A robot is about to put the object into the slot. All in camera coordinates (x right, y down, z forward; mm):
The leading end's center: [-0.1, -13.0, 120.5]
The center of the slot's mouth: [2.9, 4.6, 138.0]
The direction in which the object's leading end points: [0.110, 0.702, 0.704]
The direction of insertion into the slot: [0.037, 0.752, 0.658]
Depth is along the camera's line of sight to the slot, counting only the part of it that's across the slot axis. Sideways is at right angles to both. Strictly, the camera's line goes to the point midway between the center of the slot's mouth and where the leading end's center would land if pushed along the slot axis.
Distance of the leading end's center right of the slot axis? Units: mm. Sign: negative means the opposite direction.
-2.1

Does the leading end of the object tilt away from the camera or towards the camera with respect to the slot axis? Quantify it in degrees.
Away, 4°

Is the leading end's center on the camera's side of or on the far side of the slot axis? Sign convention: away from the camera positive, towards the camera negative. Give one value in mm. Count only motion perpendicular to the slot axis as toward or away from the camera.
-1.5

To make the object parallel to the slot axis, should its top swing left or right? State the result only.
Right
